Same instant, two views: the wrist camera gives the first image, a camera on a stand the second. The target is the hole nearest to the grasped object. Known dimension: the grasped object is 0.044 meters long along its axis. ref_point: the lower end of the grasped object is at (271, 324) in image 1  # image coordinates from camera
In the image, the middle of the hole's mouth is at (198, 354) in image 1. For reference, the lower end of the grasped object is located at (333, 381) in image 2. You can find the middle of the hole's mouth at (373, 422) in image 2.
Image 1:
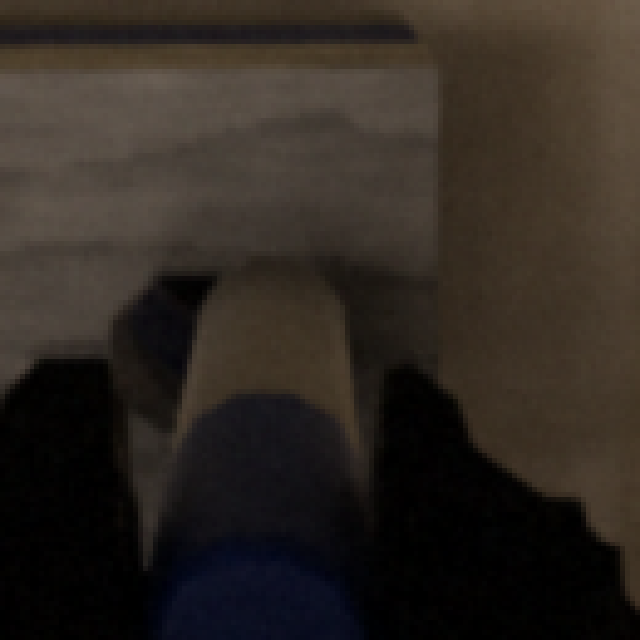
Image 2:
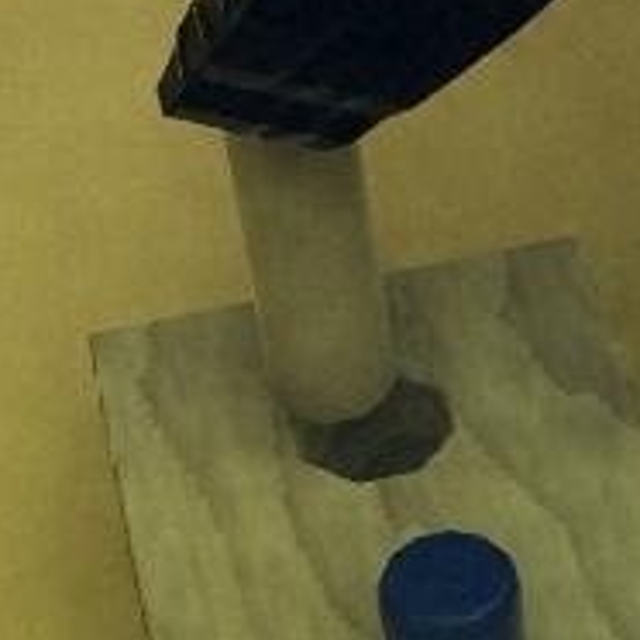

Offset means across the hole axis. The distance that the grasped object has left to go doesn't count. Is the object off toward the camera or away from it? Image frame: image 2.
away
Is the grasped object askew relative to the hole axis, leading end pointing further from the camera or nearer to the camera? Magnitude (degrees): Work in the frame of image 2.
0.6° further
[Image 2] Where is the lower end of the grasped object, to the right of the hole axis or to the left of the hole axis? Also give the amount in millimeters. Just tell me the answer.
2.3 mm left
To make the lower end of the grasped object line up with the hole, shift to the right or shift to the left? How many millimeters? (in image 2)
2.3 mm right
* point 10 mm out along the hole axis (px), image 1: (190, 409)
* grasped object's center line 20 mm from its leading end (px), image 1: (267, 432)
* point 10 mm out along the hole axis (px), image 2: (358, 315)
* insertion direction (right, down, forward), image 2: [0.09, 0.74, 0.66]
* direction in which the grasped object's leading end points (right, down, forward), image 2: [0.11, 0.73, 0.67]
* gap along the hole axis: 0.3 mm
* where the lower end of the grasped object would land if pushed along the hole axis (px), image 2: (333, 383)
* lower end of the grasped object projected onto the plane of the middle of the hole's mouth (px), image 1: (271, 323)
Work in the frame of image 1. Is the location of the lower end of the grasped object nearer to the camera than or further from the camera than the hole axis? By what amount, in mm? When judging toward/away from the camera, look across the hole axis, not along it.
2.3 mm nearer
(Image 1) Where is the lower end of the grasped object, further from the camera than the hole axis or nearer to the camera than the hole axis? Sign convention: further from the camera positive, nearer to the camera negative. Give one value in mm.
-2.3
